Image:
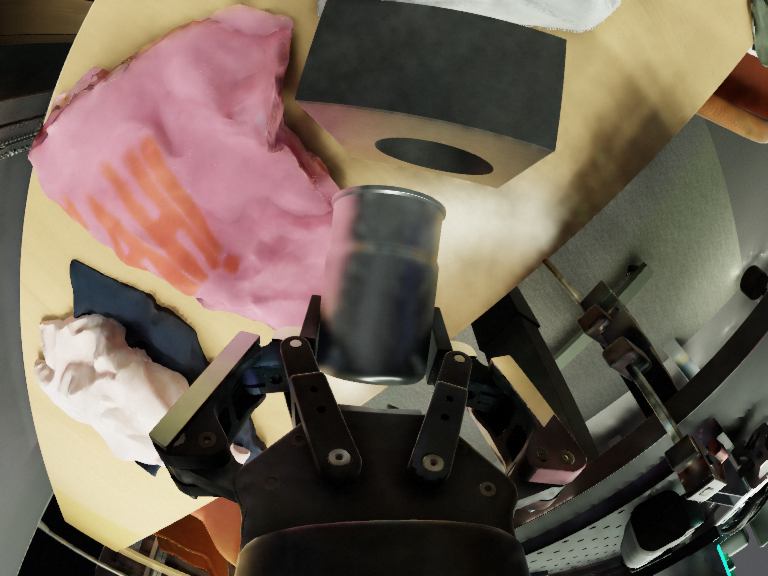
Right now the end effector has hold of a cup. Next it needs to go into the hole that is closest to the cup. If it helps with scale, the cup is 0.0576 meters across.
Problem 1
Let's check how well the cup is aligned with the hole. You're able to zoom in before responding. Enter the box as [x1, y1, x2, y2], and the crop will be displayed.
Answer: [170, 20, 550, 400]
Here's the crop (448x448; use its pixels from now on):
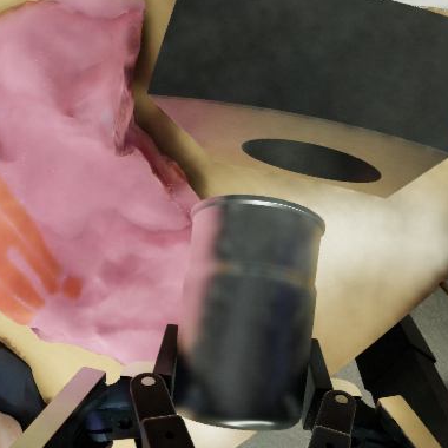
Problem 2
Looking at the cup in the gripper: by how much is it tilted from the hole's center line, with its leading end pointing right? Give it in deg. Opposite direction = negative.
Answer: -6
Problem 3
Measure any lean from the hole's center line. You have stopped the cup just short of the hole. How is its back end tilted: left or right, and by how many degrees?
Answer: Right, 6°
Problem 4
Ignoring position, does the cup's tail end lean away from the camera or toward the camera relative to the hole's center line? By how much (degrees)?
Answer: toward, 16°
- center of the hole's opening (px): (311, 162)
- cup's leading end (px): (258, 221)
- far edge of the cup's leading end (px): (258, 241)
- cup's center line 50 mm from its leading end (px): (244, 338)
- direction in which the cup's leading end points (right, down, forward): [0.11, -0.99, 0.11]
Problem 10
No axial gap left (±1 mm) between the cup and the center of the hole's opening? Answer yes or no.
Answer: no
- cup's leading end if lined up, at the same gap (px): (296, 230)
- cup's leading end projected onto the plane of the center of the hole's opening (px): (273, 153)
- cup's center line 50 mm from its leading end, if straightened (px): (233, 334)
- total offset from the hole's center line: 16.8 mm
